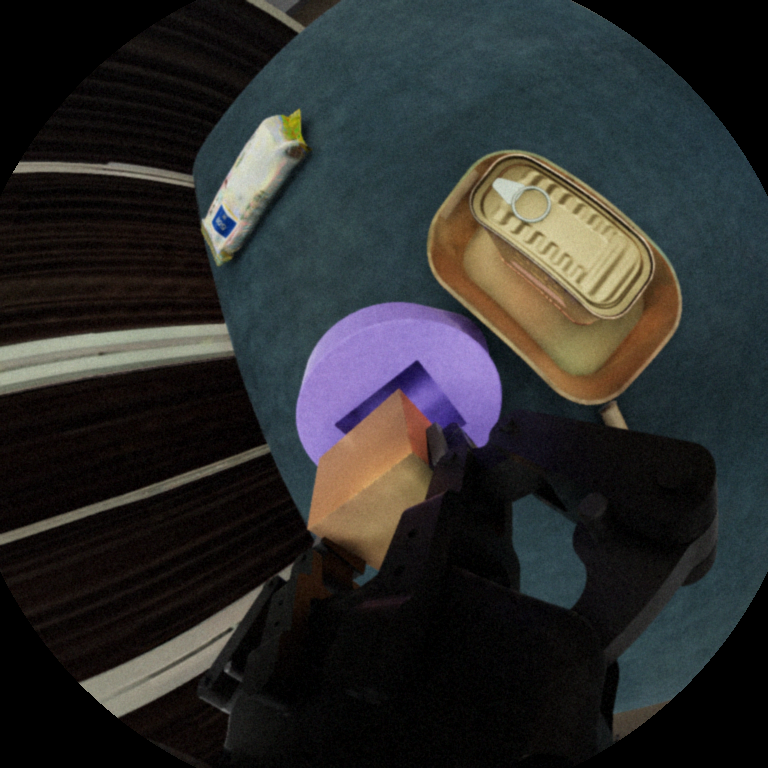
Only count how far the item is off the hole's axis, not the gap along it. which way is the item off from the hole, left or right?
left
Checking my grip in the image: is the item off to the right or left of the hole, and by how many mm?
Left, 10.5 mm
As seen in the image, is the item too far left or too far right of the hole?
Too far left
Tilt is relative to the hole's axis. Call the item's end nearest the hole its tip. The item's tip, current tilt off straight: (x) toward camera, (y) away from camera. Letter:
y
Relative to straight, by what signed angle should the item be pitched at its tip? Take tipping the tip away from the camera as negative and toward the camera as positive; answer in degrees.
+9°
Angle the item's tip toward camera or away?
toward
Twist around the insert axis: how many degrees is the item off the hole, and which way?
3°, counterclockwise
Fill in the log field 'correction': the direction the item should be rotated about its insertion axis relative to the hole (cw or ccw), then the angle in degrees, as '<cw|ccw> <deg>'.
cw 3
